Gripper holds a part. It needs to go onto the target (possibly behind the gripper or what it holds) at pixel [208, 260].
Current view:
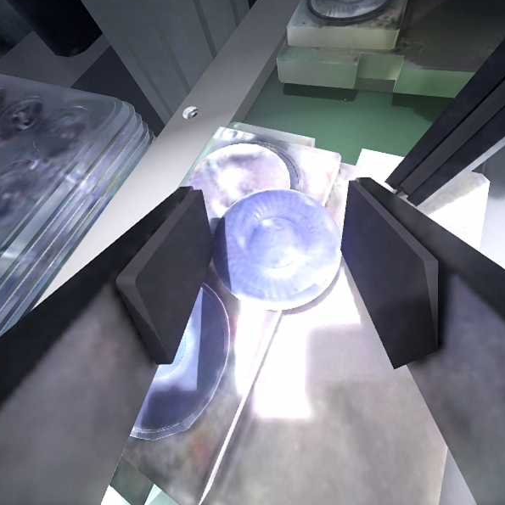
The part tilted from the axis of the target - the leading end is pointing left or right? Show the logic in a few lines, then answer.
Leading end at (275, 242)
10 mm back along its center line: (274, 230)
If it were straight, that would be at (271, 231)
The difference has a component of 2.9 px right
At about 3.19 px/mm, that's 2.9 / 3.19 = 0.9 mm
Its tail end leans asin(0.9 / 10) = 5° that way, so its leading end points left
Answer: left

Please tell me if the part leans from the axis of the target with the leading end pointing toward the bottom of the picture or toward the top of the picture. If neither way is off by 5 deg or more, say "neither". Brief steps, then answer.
Leading end at (275, 242)
10 mm back along its center line: (274, 230)
If it were straight, that would be at (271, 231)
The difference has a component of 0.3 px toward the top of the picture
At about 2.94 px/mm, that's 0.3 / 2.94 = 0.1 mm
Its tail end leans asin(0.1 / 10) = 1° that way, so its leading end points toward the bottom of the picture
Answer: neither

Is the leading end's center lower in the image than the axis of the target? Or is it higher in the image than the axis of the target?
higher
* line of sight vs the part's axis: 21 deg
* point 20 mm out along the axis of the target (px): (183, 241)
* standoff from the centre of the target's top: 4.1 mm
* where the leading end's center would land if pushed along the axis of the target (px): (276, 246)
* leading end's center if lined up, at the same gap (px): (203, 256)
